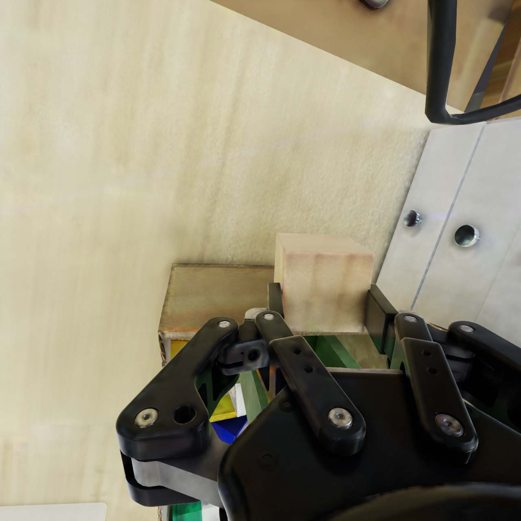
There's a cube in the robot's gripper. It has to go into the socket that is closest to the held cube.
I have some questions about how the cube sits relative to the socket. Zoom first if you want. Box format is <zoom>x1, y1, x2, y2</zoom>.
<zoom>230, 220, 430, 420</zoom>
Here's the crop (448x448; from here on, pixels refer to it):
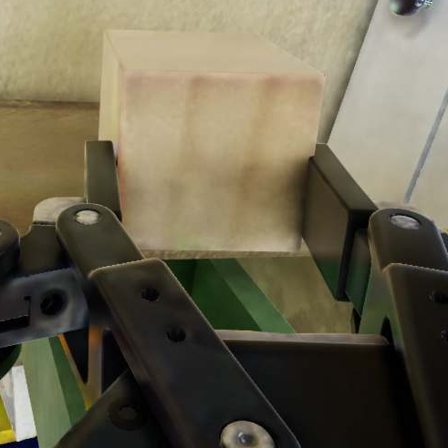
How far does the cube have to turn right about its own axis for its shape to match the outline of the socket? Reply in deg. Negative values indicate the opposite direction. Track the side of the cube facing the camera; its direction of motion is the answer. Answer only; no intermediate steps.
+10
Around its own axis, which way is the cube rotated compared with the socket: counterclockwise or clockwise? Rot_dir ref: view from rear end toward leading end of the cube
clockwise
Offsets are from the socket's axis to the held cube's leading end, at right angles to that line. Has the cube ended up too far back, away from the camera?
Yes
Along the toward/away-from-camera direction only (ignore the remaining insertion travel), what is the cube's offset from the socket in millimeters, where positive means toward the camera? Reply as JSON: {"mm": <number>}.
{"mm": -4.5}
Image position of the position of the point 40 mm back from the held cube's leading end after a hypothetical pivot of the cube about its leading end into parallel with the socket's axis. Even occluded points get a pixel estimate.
x=206, y=72
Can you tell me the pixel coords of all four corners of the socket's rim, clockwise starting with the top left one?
x=58, y=249, x=198, y=245, x=276, y=349, x=97, y=362
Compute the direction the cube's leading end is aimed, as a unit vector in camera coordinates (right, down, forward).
[-0.03, 0.96, 0.27]
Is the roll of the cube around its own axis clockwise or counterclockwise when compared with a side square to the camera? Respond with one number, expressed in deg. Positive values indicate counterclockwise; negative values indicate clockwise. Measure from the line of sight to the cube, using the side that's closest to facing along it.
+14
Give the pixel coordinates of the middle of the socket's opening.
x=156, y=294
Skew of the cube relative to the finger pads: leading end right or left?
left
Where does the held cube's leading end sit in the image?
x=185, y=206
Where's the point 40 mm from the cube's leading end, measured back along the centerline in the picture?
x=198, y=71
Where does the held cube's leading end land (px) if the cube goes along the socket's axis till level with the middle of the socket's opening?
x=172, y=289
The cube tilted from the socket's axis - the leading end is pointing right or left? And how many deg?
right, 3 deg
